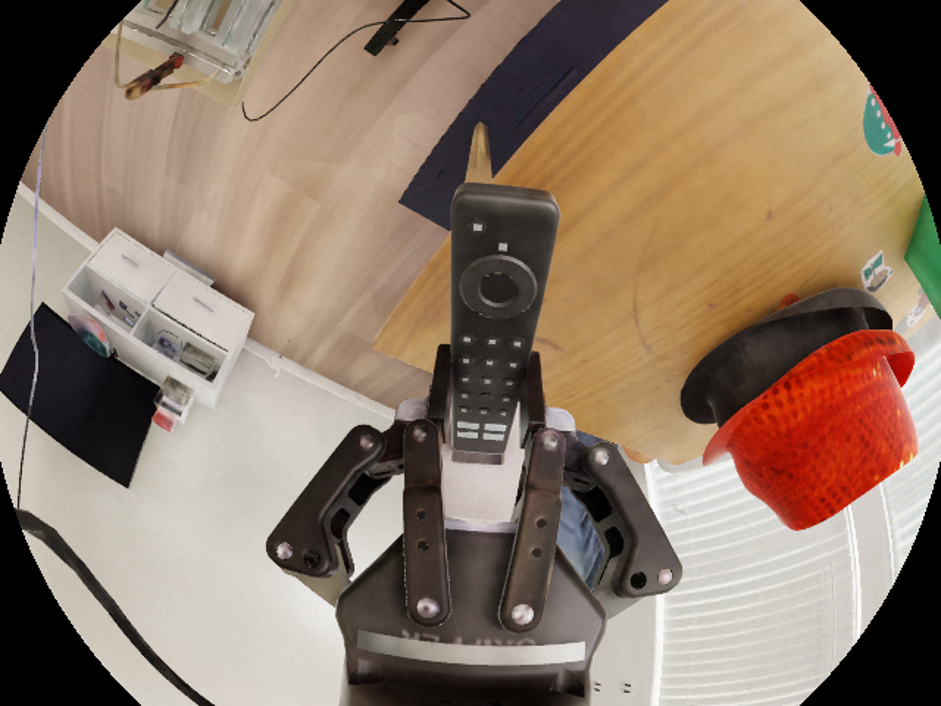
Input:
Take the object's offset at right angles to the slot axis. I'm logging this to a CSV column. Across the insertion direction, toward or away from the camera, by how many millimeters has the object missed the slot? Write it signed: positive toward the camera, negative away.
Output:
-5

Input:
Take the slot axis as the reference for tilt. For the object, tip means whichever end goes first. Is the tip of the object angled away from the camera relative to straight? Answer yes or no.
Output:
no

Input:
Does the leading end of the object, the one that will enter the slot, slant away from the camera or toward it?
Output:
toward

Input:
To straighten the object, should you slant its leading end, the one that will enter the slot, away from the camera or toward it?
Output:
away
